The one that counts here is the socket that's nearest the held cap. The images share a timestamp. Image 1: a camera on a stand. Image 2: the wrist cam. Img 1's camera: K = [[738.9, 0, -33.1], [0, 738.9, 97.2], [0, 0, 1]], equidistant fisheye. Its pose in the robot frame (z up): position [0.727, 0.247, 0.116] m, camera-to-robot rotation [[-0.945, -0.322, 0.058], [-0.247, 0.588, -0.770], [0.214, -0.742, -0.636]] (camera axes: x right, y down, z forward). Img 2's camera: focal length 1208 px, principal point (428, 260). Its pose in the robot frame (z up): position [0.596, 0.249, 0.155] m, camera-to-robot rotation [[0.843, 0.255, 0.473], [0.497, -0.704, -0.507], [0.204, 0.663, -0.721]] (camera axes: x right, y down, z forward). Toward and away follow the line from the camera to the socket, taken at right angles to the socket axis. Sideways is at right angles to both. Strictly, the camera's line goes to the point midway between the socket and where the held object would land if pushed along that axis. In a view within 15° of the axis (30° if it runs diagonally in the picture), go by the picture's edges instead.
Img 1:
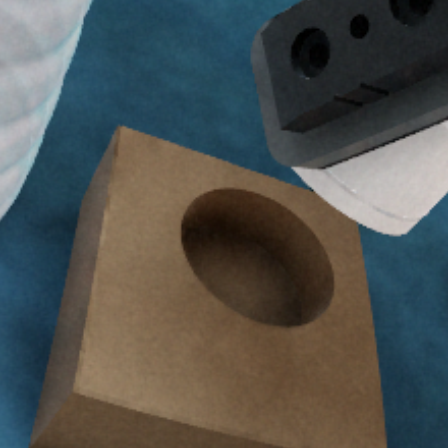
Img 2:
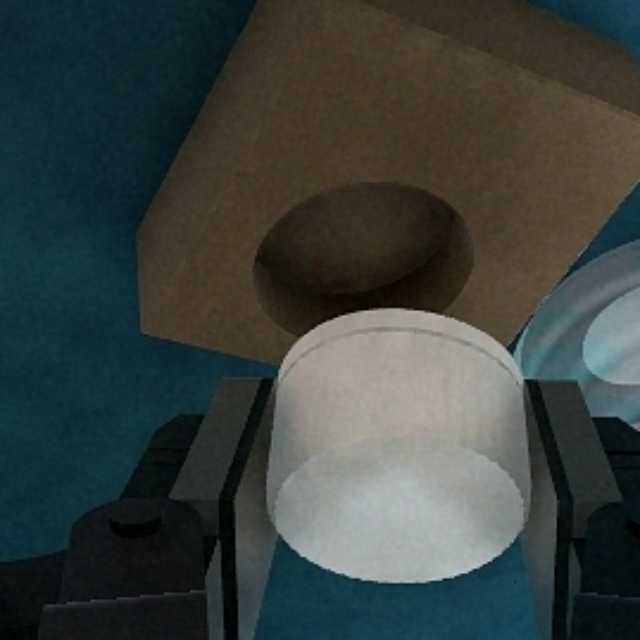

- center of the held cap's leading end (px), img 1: (338, 164)
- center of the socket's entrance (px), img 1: (260, 254)
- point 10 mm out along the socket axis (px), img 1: (286, 219)
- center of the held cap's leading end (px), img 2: (400, 389)
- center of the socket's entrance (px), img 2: (365, 268)
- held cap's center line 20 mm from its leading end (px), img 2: (399, 512)
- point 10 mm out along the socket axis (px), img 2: (377, 314)
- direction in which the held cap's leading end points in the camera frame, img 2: [-0.01, -0.67, 0.74]
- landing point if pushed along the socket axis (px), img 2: (367, 257)
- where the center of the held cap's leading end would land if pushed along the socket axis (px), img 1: (264, 263)

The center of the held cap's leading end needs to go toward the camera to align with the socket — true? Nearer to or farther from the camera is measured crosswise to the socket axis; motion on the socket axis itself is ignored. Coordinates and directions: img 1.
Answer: no

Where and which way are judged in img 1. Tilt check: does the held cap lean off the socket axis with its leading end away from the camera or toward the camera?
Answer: toward

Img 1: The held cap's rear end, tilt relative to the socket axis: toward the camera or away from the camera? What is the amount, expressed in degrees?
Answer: away, 9.3°

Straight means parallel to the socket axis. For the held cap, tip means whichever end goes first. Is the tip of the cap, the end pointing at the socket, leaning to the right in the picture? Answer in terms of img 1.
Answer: No

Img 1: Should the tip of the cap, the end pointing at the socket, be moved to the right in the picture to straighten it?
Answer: Yes

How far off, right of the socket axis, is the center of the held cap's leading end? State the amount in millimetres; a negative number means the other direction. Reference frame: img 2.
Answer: 0.6
